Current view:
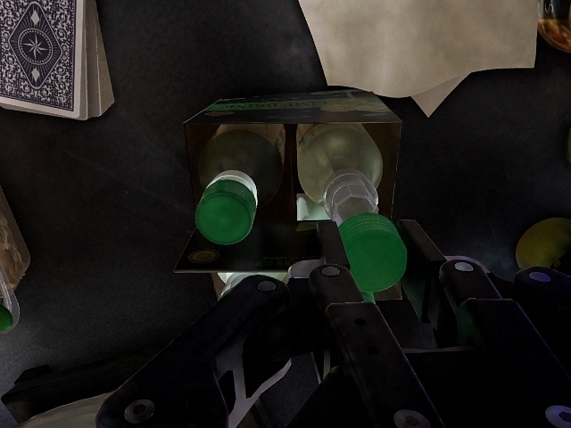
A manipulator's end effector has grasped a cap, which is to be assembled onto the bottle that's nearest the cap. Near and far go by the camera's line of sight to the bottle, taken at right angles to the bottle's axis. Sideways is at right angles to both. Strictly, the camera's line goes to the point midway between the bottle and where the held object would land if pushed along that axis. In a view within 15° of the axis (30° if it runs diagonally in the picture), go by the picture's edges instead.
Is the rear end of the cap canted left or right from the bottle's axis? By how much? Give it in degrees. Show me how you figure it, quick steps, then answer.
Leading end at x=364, y=241
10 mm back along its center line: x=369, y=253
If it were straight, that would be at x=368, y=253
The difference has a component of 0.7 px right
At about 2.77 px/mm, that's 0.7 / 2.77 = 0.3 mm
Its rear end leans asin(0.3 / 10) = 2° that way, so its leading end points left
Answer: Right, 2°
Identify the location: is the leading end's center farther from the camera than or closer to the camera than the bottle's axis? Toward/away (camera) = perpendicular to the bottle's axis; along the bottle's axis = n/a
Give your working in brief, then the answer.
Leading end at x=364, y=241, bottle at x=355, y=215
Gap along the axis ≈ 20.9 mm
Pushed straight on, it lands at x=357, y=219
Its miss has a component of 4.6 px farther from the camera
Scale that way ≈ 2.12 px/mm
Offset = 4.6 / 2.12 = 2.2 mm
Answer: Farther
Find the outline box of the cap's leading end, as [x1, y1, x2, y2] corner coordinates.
[332, 211, 396, 269]
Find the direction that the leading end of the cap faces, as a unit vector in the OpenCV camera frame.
[-0.01, -0.38, 0.92]
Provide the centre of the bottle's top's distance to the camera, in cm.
19.4 cm
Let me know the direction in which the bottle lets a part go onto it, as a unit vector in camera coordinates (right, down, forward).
[0.01, -0.39, 0.92]
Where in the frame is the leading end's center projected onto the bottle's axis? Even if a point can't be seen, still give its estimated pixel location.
x=362, y=236
